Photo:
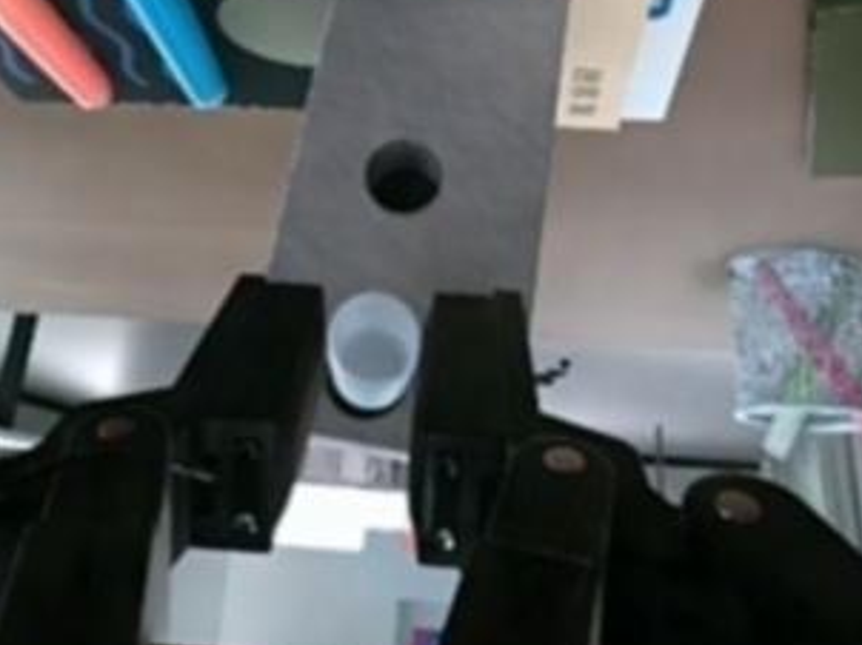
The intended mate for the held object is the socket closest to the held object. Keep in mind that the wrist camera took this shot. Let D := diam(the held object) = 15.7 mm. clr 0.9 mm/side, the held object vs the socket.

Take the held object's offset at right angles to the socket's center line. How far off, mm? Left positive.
-1.8 mm

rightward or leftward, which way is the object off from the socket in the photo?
rightward

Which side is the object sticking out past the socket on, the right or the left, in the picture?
right

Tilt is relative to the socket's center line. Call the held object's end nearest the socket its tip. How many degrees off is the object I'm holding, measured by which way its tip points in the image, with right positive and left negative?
-4°

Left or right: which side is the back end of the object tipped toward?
Right
